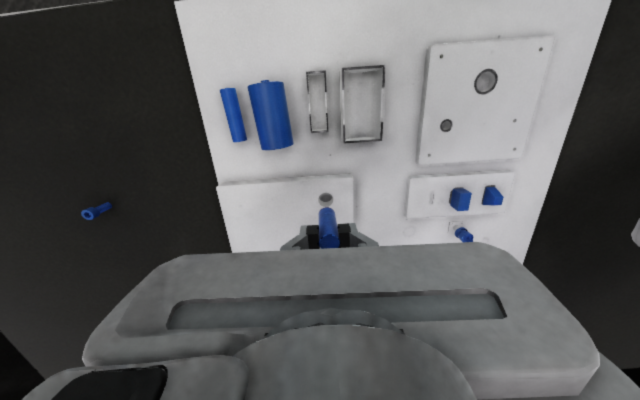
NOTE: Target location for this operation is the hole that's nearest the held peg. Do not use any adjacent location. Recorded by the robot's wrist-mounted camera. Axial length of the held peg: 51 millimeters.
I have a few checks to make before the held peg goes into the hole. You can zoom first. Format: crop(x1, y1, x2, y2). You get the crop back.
crop(290, 160, 390, 260)
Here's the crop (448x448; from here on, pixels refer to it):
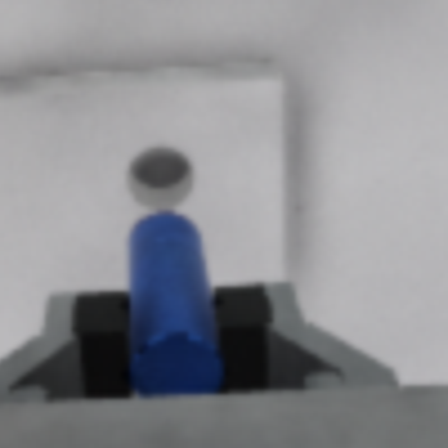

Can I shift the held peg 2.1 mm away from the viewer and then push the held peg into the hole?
Yes. It's already straight, so go ahead.
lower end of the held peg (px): [164, 244]
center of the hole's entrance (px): [160, 179]
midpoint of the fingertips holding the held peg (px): [172, 317]
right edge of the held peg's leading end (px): [202, 240]
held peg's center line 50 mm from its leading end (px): [176, 372]
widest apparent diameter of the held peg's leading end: 75 px
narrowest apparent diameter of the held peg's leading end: 67 px
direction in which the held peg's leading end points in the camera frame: [-0.01, -0.37, 0.93]

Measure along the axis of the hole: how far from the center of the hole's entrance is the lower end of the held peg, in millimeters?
Unclear at this size: probably 38 to 65 mm. A closer look would help.
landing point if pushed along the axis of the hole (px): [158, 171]
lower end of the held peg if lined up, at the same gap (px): [166, 252]
